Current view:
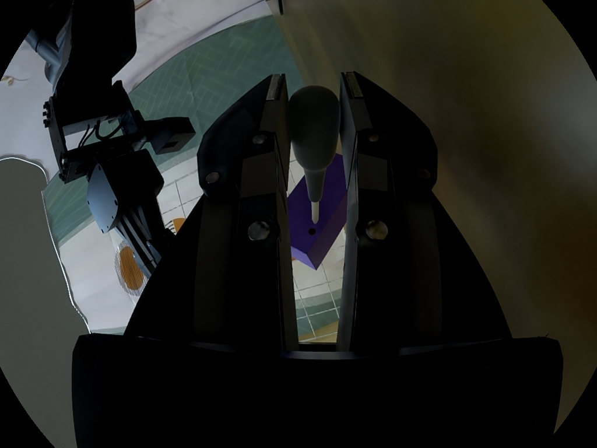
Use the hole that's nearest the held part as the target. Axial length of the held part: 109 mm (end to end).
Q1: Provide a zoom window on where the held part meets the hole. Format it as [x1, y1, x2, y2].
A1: [260, 170, 360, 270]
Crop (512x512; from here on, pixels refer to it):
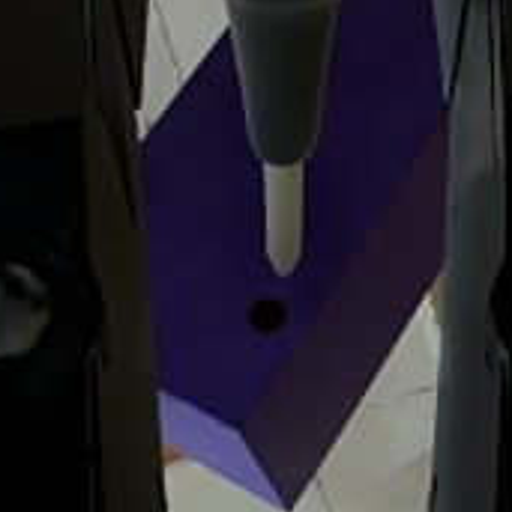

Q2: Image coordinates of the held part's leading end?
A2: (284, 268)

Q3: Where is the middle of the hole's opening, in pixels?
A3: (267, 315)

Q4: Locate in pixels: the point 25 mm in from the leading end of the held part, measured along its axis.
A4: (283, 182)

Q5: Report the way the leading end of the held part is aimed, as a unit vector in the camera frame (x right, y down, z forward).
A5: [0.07, 0.44, 0.90]

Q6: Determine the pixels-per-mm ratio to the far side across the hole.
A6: 6.0

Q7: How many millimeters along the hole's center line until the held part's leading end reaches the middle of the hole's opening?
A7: 2 mm

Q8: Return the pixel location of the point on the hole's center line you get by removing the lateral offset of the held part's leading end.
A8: (265, 310)

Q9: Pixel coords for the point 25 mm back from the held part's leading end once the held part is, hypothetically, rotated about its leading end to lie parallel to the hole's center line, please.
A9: (249, 179)

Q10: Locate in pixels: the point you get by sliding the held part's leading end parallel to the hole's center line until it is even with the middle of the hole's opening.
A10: (286, 273)

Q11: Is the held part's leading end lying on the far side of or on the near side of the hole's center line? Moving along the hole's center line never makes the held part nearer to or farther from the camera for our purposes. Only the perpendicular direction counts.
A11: far side

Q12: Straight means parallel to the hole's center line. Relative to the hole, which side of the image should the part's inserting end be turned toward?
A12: Right

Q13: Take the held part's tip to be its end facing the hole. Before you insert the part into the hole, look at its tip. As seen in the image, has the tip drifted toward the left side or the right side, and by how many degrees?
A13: The left side, 9 degrees
